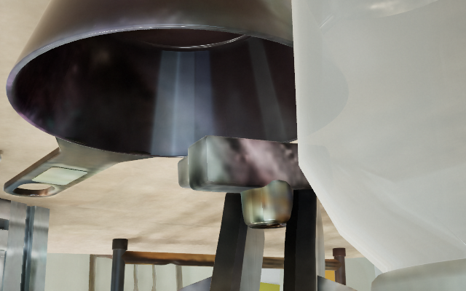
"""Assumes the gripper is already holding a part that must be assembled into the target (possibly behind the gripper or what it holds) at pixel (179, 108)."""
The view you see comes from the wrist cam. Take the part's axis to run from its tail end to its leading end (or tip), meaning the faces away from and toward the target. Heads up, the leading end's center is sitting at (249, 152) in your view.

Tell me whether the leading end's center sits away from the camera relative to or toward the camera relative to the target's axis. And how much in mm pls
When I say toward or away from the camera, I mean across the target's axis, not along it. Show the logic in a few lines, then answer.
Leading end at (249, 152), target at (179, 108)
Gap along the axis ≈ 13.1 mm
Pushed straight in, it lands at (247, 106)
Its miss has a component of 1.1 px toward the camera
Scale that way ≈ 1.38 px/mm
Offset = 1.1 / 1.38 = 0.8 mm
Answer: Toward, 0.8 mm
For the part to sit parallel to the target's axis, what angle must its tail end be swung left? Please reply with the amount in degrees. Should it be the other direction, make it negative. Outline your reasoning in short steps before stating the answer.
Leading end at (249, 152)
20 mm back along its center line: (256, 227)
If it were straight, that would be at (252, 227)
The difference has a component of 4.0 px right
At about 3.91 px/mm, that's 4.0 / 3.91 = 1.0 mm
Its tail end leans asin(1.0 / 20) = 3° that way, so its leading end points left
Answer: 3
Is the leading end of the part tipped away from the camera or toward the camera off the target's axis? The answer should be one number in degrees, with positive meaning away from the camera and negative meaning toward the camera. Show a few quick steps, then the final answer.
If it were straight, the part would be seen about 73° from end-on
It's seen about 75° from end-on
Its tail end leans 75 - 73 = 2° away from the camera, so its leading end points toward the camera
Answer: -2
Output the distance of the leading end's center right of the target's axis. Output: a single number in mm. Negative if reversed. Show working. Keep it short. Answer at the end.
Leading end at (249, 152), target at (179, 108)
Gap along the axis ≈ 13.1 mm
Pushed straight in, it lands at (247, 106)
Its miss has a component of 68.5 px right
Scale that way ≈ 3.67 px/mm
Offset = 68.5 / 3.67 = 18.7 mm
Answer: 18.7
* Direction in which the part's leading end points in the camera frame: [-0.08, -0.96, 0.27]
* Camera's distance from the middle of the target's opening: 15.4 cm
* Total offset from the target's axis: 18.7 mm
